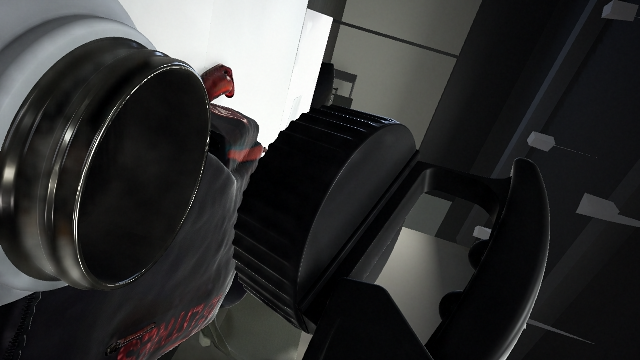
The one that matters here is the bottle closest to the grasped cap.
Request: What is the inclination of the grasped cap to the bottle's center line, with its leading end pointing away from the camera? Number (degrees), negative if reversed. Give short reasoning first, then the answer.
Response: If it were straight, the grasped cap would be seen about 87° from end-on
It's seen about 60° from end-on
Its back end leans 87 - 60 = 27° nearer to the camera, so its leading end points further from the camera
Final answer: 27

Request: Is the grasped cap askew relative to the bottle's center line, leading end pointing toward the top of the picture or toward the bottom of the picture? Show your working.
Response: Leading end at (308, 203)
50 mm back along its center line: (452, 271)
If it were straight, that would be at (452, 248)
The difference has a component of 21.4 px toward the bottom of the picture
At about 3.33 px/mm, that's 21.4 / 3.33 = 6.4 mm
Its back end leans asin(6.4 / 50) = 7° that way, so its leading end points toward the top of the picture
Final answer: up

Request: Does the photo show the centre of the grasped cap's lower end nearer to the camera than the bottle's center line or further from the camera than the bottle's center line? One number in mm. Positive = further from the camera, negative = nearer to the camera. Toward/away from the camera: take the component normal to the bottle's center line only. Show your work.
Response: Leading end at (308, 203), bottle at (161, 177)
Gap along the axis ≈ 35.4 mm
Pushed straight on, it lands at (210, 173)
Its miss has a component of 44.0 px further from the camera
Scale that way ≈ 1.29 px/mm
Offset = 44.0 / 1.29 = 34.1 mm
Final answer: 34.1
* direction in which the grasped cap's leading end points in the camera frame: [-0.80, -0.33, 0.50]
